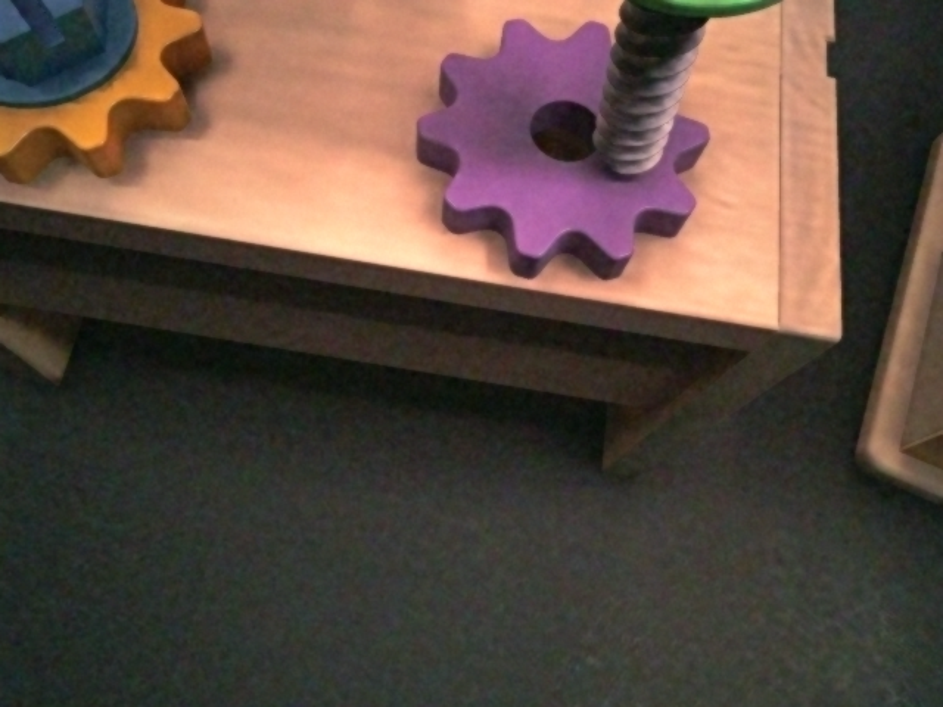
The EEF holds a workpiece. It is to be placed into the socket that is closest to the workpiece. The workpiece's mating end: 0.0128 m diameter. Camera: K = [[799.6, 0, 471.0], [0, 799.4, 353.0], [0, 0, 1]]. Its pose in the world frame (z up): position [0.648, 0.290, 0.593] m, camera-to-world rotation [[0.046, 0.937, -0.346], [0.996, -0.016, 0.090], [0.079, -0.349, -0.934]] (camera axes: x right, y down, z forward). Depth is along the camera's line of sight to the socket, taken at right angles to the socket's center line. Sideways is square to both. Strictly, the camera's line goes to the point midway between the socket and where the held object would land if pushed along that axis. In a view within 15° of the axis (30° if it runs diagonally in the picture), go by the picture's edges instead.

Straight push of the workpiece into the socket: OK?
Not yet. Tilt the workpiece's back end 5° right, pivoting on its lower end. Shift the workpiece 12 mm left and 1 mm away from the camera. Then push it straight in.

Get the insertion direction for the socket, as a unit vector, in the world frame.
[0.00, 0.00, -1.00]

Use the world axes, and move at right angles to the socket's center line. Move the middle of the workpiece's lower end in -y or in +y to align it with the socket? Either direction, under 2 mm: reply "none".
-y

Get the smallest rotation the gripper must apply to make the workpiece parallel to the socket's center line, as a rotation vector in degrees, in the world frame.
[-5, 3, 0]

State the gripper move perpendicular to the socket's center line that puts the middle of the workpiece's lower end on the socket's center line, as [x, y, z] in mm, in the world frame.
[-5.8, -10.7, 0.0]

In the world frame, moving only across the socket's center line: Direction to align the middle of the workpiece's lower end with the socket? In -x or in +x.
-x
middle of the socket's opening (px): x=566, y=130
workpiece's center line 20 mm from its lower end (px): x=653, y=69
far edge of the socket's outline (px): x=577, y=102
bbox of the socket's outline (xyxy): [530, 100, 602, 160]
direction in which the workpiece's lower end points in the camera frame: [0.00, 0.39, 0.92]
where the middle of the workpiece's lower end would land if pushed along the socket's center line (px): x=627, y=157
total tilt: 5°
